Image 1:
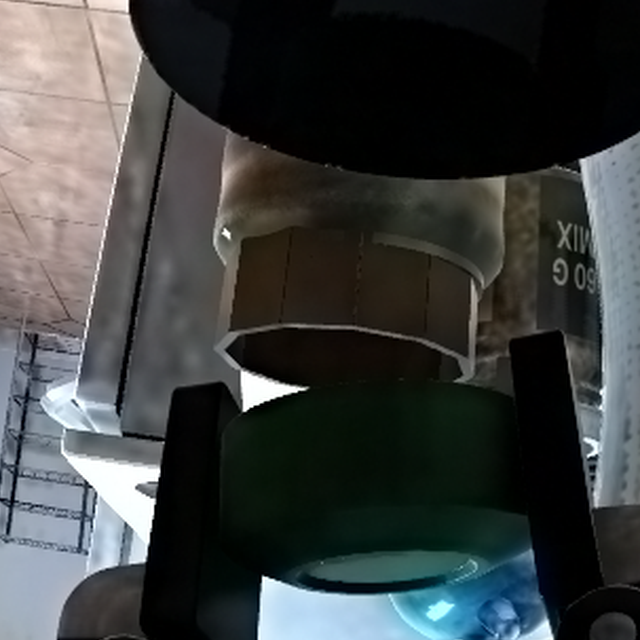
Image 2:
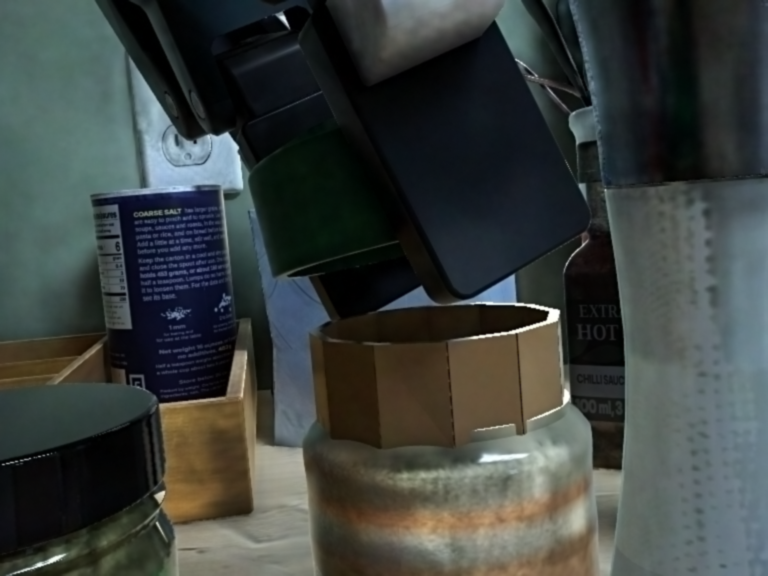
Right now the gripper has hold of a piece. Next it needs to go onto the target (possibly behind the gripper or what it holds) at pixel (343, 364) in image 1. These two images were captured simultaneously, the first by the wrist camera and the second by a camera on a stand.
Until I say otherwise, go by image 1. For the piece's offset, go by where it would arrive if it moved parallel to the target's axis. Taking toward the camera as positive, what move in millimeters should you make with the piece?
-2 mm
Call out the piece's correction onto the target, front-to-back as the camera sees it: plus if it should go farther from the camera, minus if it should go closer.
+2 mm
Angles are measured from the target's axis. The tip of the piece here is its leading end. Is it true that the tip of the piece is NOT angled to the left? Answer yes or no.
no
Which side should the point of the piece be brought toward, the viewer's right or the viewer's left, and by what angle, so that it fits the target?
The viewer's right, 8°
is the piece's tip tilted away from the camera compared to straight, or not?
yes
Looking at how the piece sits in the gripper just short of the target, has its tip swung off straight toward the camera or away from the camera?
Its tip has swung 8° away from the camera.
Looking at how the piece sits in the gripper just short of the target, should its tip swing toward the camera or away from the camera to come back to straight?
Its tip should swing 8° toward the camera.
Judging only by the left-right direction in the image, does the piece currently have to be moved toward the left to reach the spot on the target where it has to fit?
Yes
